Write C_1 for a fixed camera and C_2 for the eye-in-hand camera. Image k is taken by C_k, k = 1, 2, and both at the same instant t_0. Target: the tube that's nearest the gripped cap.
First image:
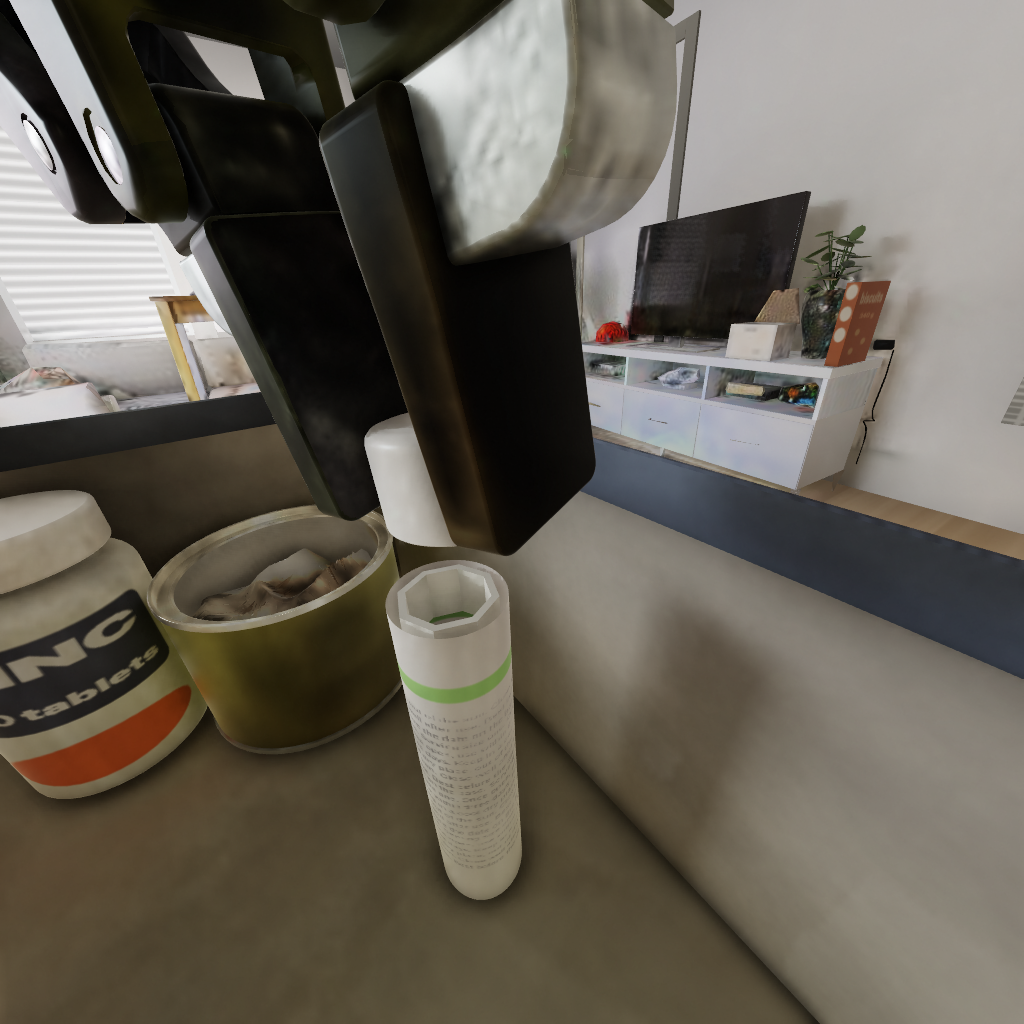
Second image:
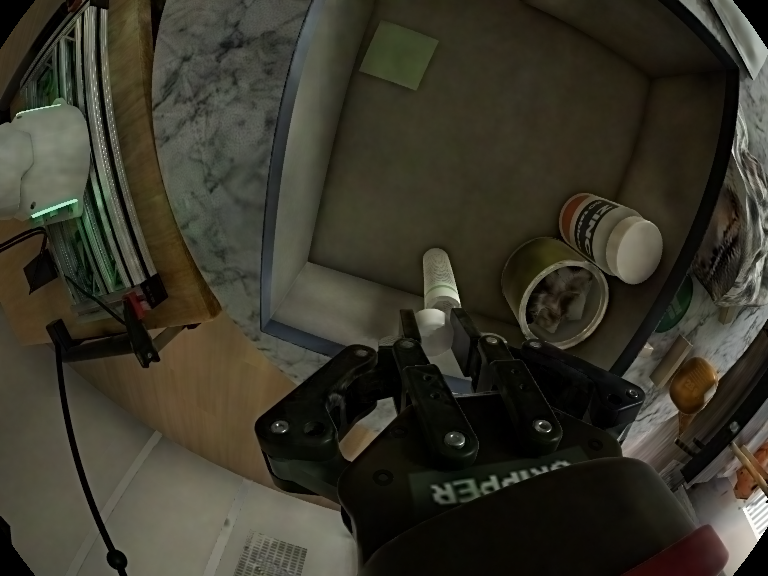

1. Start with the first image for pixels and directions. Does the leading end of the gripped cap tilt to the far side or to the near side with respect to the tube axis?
Near side
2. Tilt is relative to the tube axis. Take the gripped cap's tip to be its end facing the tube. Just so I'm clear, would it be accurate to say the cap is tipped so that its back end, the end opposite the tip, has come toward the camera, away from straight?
No
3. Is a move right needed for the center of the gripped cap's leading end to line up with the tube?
No
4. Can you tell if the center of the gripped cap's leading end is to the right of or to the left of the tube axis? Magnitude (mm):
Right, 5.1 mm
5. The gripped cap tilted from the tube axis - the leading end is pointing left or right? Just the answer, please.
Right
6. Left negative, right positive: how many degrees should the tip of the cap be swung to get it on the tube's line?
-4.4°
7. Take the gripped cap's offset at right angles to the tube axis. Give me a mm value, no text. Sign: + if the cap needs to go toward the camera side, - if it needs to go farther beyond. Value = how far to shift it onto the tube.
-8.6
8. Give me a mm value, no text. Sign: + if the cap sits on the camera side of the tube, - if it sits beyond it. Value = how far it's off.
8.6
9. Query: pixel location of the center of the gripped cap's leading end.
[468, 508]
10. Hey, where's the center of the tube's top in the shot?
[447, 594]
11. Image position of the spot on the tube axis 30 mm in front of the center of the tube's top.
[425, 440]
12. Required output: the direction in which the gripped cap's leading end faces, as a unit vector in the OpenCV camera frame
[0.13, 0.91, 0.39]
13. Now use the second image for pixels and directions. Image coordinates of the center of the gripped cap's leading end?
[429, 326]
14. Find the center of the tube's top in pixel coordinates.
[443, 311]
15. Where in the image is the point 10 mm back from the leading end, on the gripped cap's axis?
[431, 336]
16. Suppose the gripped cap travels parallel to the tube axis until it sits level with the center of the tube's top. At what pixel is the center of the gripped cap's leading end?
[428, 308]
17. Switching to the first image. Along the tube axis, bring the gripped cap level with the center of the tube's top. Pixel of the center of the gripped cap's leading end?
[479, 620]
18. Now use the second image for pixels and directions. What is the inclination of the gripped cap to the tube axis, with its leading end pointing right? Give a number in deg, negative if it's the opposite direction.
-6.3
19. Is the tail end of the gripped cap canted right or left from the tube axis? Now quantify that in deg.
Right, 6.3°
